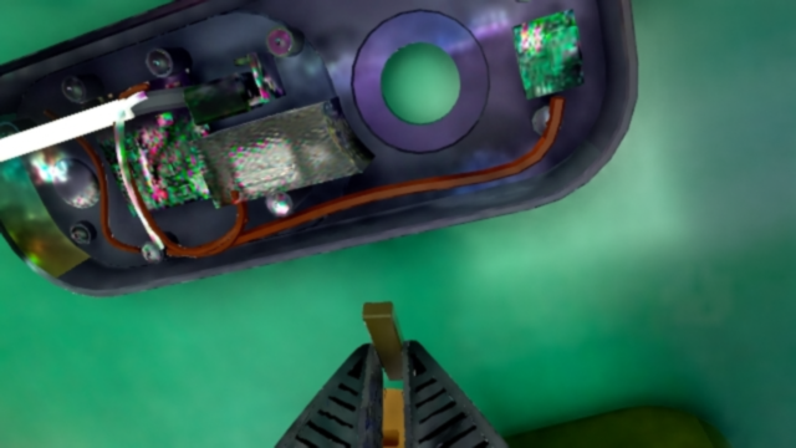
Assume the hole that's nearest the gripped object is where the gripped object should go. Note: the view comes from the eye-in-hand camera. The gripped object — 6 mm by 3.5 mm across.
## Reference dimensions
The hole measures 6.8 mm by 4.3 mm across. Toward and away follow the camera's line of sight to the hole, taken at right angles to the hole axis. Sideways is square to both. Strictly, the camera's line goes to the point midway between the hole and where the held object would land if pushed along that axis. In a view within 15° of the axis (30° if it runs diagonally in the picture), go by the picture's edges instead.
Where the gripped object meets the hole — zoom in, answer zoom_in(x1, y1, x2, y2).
zoom_in(330, 248, 530, 448)
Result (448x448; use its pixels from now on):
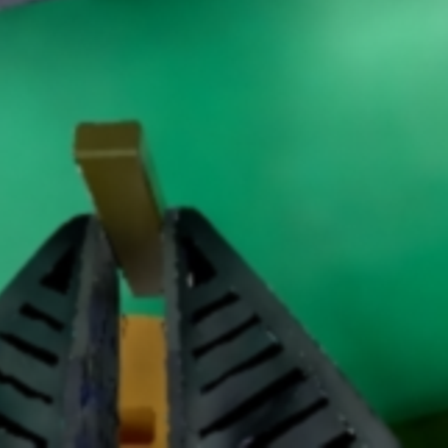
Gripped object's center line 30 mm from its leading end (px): (106, 136)

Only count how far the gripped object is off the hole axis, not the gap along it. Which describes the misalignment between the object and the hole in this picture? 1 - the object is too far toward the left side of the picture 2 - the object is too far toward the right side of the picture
2

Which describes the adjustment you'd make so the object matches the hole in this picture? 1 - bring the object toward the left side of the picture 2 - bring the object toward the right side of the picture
1
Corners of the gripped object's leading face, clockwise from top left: (132, 268), (187, 266), (186, 298), (130, 299)
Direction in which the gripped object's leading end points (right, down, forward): [0.16, 0.65, 0.74]
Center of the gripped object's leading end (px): (159, 283)
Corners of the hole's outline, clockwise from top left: (100, 407), (155, 407), (154, 444), (98, 445)
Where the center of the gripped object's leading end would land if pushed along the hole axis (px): (189, 360)
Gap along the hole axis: 23 mm

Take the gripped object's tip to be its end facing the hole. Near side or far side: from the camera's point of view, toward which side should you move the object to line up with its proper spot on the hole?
Near side

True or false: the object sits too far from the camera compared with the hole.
True

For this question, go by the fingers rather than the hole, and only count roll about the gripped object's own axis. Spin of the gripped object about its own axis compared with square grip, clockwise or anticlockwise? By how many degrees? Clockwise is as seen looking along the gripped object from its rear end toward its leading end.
Clockwise, 3°
